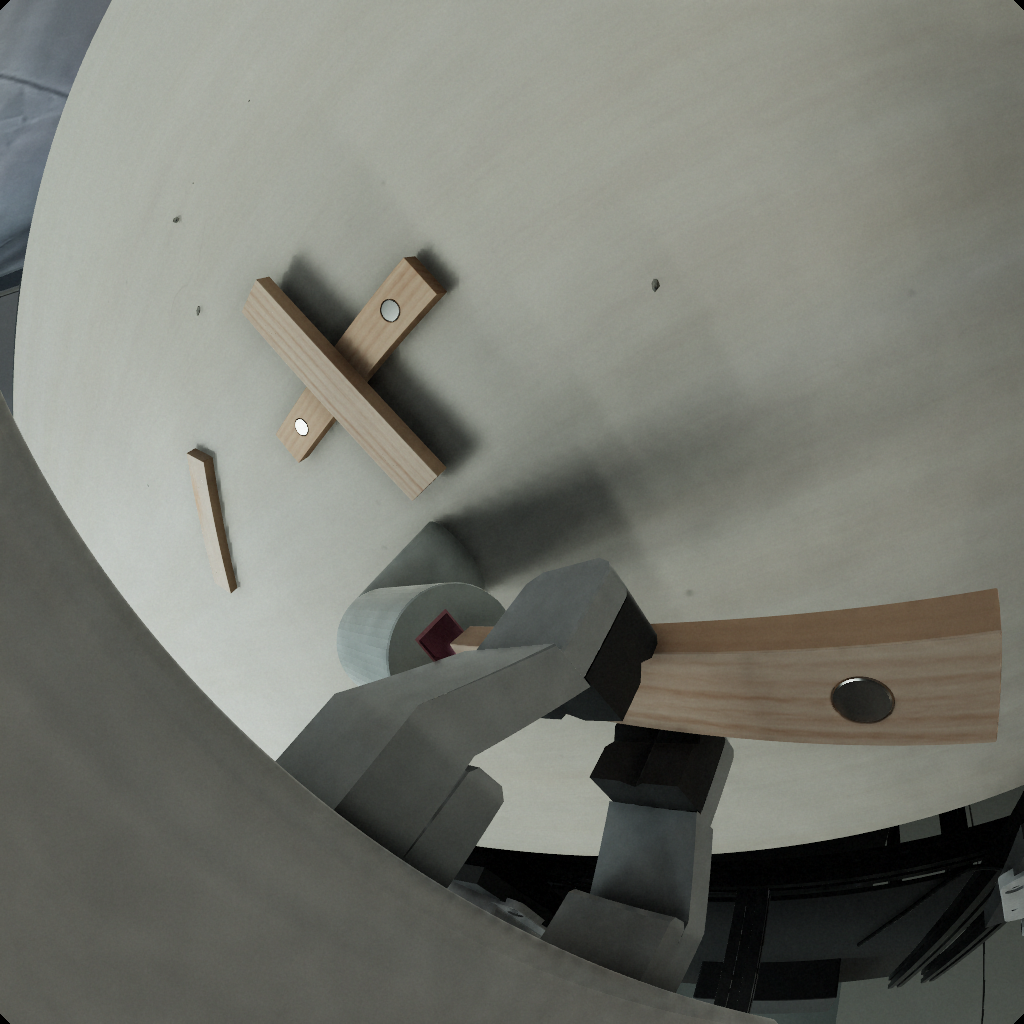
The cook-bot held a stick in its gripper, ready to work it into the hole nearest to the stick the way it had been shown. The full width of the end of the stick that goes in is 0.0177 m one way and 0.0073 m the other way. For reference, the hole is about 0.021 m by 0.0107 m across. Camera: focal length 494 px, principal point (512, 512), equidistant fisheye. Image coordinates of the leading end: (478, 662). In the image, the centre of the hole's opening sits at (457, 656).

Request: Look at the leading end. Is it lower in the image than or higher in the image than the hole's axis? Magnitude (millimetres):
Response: 1 mm lower
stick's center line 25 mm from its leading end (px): (542, 669)
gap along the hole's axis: 8 mm
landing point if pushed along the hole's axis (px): (463, 659)
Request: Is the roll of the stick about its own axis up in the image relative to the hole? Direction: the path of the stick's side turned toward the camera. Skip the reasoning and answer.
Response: yes
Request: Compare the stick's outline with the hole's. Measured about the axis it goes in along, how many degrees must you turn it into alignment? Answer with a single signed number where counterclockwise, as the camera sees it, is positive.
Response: +7 degrees
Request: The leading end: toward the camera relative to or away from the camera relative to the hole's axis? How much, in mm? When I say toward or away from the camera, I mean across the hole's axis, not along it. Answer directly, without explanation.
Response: 2 mm away
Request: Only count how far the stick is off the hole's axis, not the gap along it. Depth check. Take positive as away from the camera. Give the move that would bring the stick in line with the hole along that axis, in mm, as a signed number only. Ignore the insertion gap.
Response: -2
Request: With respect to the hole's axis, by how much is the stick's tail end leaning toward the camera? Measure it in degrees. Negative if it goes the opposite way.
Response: -1
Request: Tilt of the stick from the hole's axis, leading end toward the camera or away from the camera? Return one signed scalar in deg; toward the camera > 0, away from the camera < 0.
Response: 1
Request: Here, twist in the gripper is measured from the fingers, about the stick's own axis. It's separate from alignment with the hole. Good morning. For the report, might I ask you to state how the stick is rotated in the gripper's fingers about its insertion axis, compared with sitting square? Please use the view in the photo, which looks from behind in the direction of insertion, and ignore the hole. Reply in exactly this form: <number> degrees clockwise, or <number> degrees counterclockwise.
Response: 8 degrees clockwise
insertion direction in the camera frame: [-0.55, 0.16, 0.82]
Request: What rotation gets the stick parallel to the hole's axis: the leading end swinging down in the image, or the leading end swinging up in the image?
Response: up
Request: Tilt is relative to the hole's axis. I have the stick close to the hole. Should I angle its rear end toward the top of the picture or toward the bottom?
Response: Bottom
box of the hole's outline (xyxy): [418, 612, 494, 698]
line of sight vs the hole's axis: 28 deg
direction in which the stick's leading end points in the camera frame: [-0.58, 0.19, 0.79]
